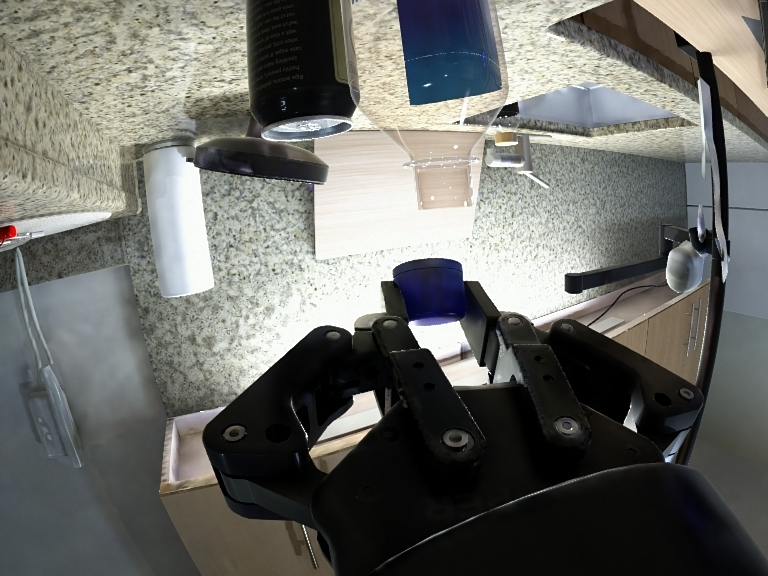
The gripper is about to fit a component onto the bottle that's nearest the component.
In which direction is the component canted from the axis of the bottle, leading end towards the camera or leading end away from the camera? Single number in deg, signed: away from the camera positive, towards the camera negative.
27
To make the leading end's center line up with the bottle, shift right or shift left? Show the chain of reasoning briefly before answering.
Leading end at (427, 268), bottle at (445, 207)
Gap along the axis ≈ 25.6 mm
Pushed straight on, it lands at (422, 209)
Its miss has a component of 23.5 px left
Scale that way ≈ 2.35 px/mm
Offset = 23.5 / 2.35 = 10.0 mm
So: right
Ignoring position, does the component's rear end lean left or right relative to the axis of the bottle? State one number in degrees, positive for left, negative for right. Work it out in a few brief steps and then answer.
Leading end at (427, 268)
20 mm back along its center line: (430, 314)
If it were straight, that would be at (430, 313)
The difference has a component of 0.7 px right
At about 2.3 px/mm, that's 0.7 / 2.3 = 0.3 mm
Its rear end leans asin(0.3 / 20) = 1° that way, so its leading end points left
So: -1
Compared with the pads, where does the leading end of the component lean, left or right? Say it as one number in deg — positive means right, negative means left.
-1
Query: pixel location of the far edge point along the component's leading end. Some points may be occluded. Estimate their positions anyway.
(429, 278)
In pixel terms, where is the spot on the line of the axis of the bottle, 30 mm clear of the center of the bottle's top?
(450, 277)
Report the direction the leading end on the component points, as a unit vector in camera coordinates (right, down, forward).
[-0.05, -0.97, 0.25]
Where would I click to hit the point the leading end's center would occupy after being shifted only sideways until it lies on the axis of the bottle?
(450, 267)
